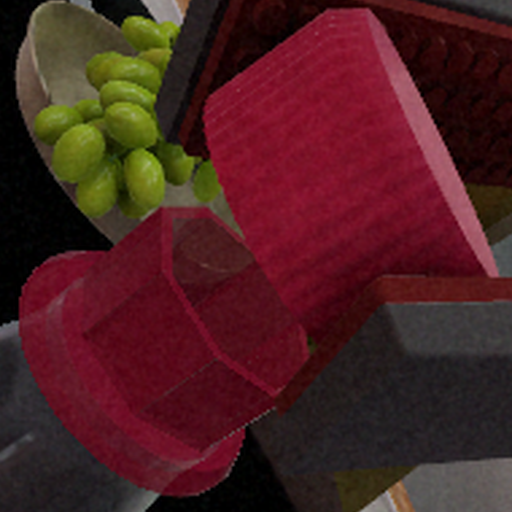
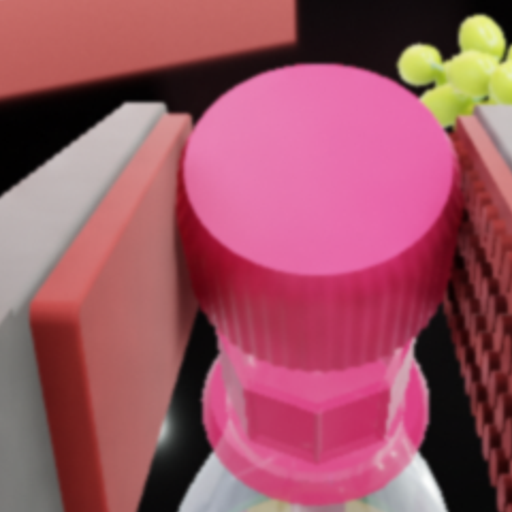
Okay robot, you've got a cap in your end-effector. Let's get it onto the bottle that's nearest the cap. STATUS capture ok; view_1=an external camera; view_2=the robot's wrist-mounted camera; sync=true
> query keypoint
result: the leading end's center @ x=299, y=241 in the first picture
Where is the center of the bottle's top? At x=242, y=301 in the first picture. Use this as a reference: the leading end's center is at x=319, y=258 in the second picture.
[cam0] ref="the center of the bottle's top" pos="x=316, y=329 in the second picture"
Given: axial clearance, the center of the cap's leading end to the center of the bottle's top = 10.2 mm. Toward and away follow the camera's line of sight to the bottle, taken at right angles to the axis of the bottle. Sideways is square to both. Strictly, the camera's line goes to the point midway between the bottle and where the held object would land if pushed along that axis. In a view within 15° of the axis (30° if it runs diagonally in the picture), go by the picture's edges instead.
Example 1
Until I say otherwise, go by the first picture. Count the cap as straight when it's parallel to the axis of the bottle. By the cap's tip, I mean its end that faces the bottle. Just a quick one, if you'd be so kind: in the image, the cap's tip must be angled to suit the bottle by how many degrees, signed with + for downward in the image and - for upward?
+4°

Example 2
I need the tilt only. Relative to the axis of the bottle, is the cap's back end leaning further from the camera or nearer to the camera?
further

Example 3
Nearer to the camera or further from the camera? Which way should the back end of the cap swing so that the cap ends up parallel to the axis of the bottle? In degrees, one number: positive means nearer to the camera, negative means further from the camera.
5

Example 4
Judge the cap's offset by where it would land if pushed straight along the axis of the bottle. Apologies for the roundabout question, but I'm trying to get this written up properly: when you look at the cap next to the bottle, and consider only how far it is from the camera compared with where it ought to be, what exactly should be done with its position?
Move it farther from the camera

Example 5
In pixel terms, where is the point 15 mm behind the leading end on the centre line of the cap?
x=429, y=161

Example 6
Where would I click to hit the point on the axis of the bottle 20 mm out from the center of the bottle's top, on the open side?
x=389, y=195

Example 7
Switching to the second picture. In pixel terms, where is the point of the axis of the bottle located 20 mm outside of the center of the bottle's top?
x=318, y=212

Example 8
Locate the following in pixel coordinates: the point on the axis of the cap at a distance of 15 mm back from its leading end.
x=318, y=170

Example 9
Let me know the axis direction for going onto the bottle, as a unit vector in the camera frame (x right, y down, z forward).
[-0.02, 0.51, 0.86]

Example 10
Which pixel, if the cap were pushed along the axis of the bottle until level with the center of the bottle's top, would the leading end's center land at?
x=318, y=314

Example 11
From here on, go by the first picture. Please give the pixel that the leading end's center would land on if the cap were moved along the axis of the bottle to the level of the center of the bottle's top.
x=228, y=294
